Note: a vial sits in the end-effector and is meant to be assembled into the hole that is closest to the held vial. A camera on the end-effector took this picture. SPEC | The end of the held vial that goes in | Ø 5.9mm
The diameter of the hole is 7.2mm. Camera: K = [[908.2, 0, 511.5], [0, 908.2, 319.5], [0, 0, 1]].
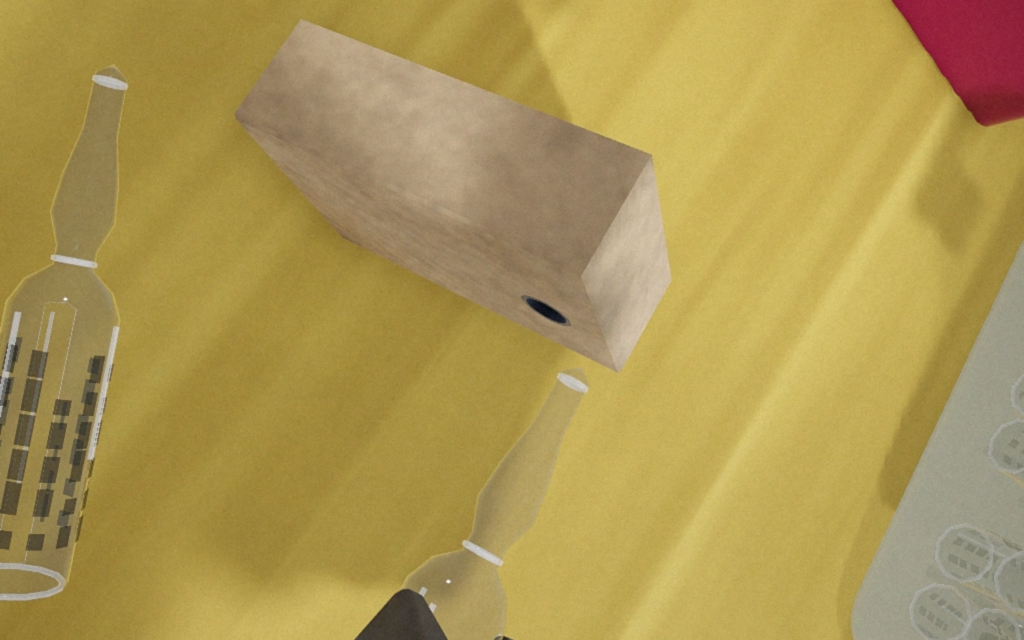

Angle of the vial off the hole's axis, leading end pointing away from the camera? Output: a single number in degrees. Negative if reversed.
0

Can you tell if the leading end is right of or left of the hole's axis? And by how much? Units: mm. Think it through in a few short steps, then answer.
Leading end at (581, 366), hole at (546, 311)
Gap along the axis ≈ 4.2 mm
Pushed straight in, it lands at (594, 343)
Its miss has a component of 58.0 px right
Scale that way ≈ 6.44 px/mm
Offset = 58.0 / 6.44 = 9.0 mm
=> 9.0 mm right

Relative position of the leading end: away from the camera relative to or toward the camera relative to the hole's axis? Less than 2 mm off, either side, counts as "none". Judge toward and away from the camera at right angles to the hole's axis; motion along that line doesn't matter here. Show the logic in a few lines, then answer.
Leading end at (581, 366), hole at (546, 311)
Gap along the axis ≈ 4.2 mm
Pushed straight in, it lands at (594, 343)
Its miss has a component of 4.1 px away from the camera
Scale that way ≈ 1.47 px/mm
Offset = 4.1 / 1.47 = 2.8 mm
=> away
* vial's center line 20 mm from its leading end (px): (520, 480)
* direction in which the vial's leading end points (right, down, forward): [0.47, -0.86, 0.20]
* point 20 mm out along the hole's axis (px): (480, 423)
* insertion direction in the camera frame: [0.50, -0.84, 0.20]
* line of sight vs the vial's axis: 79°
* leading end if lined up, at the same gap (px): (532, 333)
